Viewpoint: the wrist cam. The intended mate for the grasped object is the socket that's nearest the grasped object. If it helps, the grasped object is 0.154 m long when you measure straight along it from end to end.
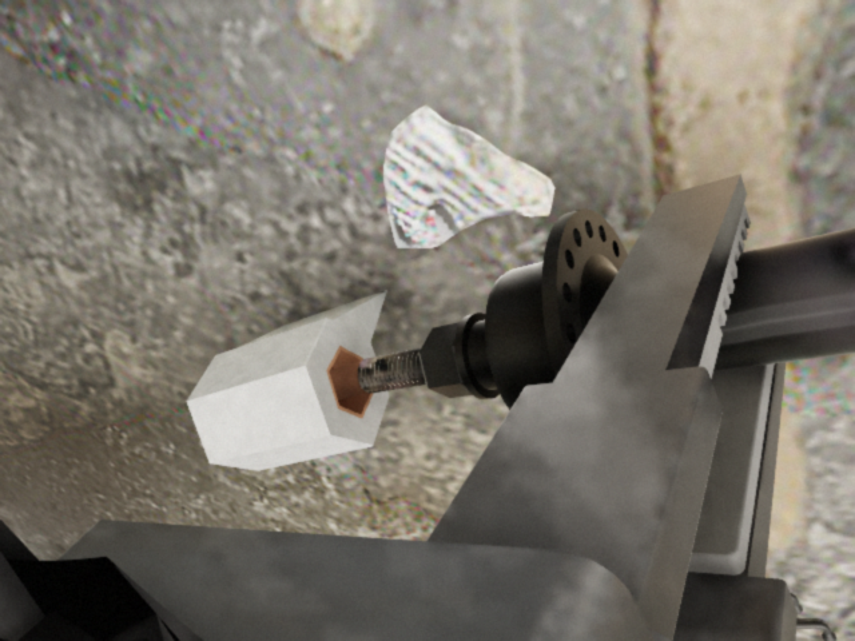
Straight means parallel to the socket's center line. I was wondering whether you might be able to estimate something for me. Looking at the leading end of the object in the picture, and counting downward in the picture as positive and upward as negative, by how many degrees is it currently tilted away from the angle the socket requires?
-4.1°
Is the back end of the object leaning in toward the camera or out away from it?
toward
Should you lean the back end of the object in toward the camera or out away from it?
away
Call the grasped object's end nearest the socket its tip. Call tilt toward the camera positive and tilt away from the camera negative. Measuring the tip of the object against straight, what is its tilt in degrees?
-7.0°
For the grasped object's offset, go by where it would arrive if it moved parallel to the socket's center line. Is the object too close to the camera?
Yes.
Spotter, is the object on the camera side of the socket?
Yes
